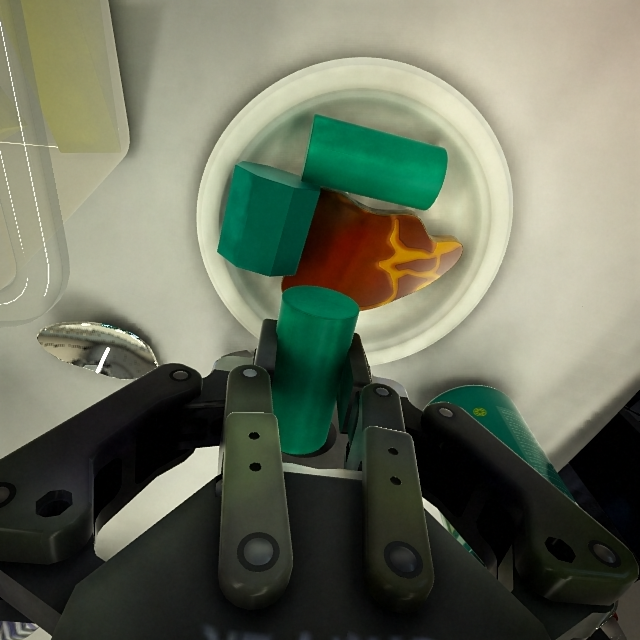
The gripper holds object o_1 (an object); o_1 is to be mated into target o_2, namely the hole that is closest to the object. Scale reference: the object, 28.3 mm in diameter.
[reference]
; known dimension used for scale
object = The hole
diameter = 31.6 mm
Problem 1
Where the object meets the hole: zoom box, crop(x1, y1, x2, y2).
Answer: crop(120, 230, 430, 540)
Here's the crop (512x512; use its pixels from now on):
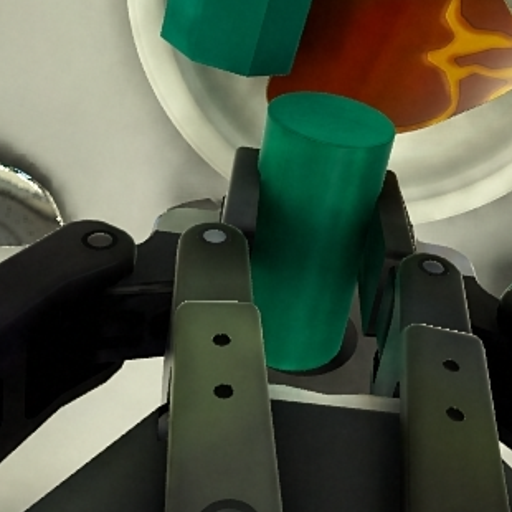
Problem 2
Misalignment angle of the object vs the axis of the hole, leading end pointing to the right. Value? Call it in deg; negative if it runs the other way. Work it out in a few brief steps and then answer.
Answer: Leading end at (286, 330)
50 mm back along its center line: (324, 155)
If it were straight, that would be at (300, 157)
The difference has a component of 24.0 px to the right
At about 4.55 px/mm, that's 24.0 / 4.55 = 5.3 mm
Its tail end leans asin(5.3 / 50) = 6° that way, so its leading end points to the left
Final answer: -6
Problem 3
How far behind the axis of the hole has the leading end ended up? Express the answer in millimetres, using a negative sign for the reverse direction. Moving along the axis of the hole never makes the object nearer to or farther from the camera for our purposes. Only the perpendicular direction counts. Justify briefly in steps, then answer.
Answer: Leading end at (286, 330), hole at (302, 333)
Gap along the axis ≈ 16.0 mm
Pushed straight in, it lands at (283, 376)
Its miss has a component of 44.4 px toward the viewer
Scale that way ≈ 2.7 px/mm
Offset = 44.4 / 2.7 = 16.4 mm
Final answer: -16.4
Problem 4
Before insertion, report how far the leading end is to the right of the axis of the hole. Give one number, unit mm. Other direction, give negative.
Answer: -4.2
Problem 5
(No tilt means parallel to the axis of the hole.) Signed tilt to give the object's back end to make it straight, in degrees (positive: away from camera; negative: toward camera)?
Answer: -3°
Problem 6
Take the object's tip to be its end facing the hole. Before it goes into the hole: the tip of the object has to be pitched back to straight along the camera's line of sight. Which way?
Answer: Away from the lens
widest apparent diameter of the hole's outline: 112 px
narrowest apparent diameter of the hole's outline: 79 px
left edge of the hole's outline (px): (246, 329)
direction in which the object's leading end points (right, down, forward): [-0.19, 0.89, 0.42]
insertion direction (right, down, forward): [-0.09, 0.88, 0.47]
